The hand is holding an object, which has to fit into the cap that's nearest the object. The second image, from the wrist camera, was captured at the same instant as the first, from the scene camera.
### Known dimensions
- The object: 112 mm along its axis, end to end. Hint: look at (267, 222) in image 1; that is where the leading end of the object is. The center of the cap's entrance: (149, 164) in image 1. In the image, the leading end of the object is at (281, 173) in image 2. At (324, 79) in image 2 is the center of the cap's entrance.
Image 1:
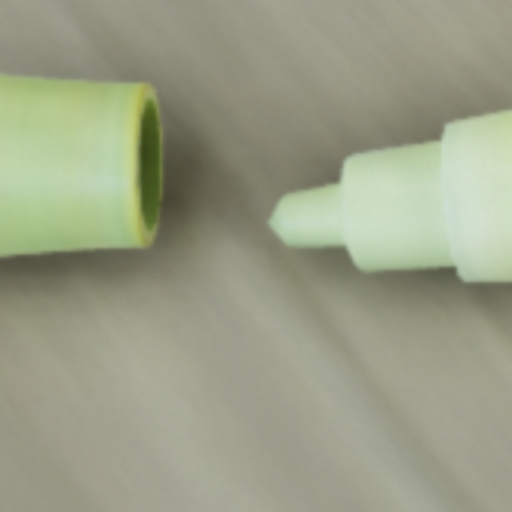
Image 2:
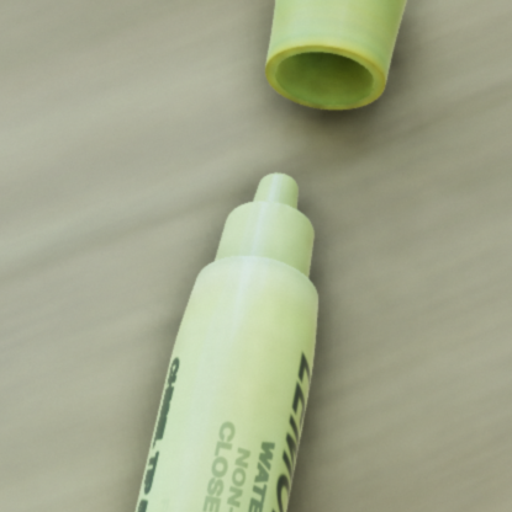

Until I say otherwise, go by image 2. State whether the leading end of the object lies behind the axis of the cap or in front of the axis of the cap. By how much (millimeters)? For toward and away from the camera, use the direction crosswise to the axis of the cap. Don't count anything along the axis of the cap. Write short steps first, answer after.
Image 2: leading end at (281, 173), cap at (324, 79)
Image 1: leading end at (267, 222), cap at (149, 164)
Let g be the gap along the axis, d the offset away from image 2's camera, and s the offset to the right in image 2
s ≈ -3.1 mm
In image 2 it looks 12.5 mm out along the axis: 0.87 g + 0.49 d = 12.5
In image 1 it looks 5.9 mm across the axis (down is positive): 0.48 d - 0.88 s = 5.9
Solving: g = 10.6 mm, d = 6.6 mm
Final answer: behind, 6.6 mm

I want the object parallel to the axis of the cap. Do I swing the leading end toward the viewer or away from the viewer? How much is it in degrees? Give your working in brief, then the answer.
If it were straight, the object would be seen about 64° from end-on
It's seen about 51° from end-on
Its tail end leans 64 - 51 = 13° toward the viewer, so its leading end points away from the viewer
Final answer: toward, 13 degrees
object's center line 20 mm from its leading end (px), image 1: (465, 201)
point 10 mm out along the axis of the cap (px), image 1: (257, 164)
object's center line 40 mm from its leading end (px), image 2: (227, 432)
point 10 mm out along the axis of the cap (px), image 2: (310, 150)
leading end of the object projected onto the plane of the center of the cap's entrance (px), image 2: (296, 100)
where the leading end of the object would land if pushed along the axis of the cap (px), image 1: (156, 224)
